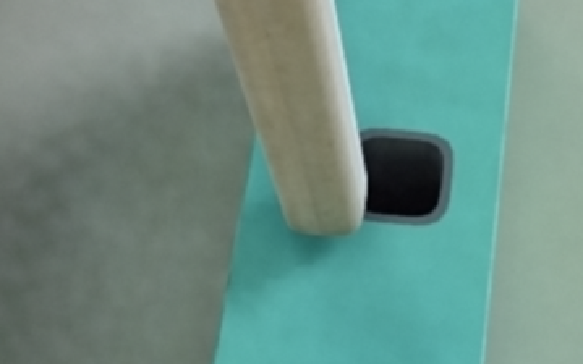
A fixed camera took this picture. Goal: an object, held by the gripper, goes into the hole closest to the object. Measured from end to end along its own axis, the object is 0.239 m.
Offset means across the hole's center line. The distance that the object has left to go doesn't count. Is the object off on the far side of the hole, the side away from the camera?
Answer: No

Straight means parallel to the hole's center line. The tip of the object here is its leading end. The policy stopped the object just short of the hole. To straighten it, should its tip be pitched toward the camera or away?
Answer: Its tip should be pitched toward the camera.

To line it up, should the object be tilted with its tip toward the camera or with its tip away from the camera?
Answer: Tilt it 9° with its tip toward the camera.

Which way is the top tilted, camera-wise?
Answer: Toward the camera.

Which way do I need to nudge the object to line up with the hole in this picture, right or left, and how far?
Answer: Right, 7.9 mm

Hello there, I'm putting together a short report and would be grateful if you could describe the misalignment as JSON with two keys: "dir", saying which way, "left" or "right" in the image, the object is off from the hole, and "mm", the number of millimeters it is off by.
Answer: {"dir": "left", "mm": 7.9}

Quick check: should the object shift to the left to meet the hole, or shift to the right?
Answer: It should shift to the right.

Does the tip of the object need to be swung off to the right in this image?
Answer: No.

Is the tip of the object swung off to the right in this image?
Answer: Yes.
